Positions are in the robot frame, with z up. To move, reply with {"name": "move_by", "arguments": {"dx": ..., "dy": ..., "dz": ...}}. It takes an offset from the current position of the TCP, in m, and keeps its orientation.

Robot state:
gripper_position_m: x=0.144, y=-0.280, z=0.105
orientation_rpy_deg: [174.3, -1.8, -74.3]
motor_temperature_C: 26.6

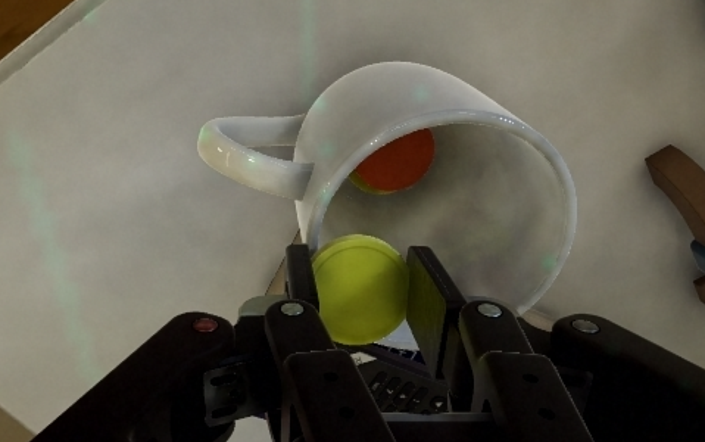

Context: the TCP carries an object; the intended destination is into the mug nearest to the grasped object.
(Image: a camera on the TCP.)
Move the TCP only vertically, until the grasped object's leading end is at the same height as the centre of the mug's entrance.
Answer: {"name": "move_by", "arguments": {"dx": 0.000, "dy": 0.000, "dz": -0.006}}
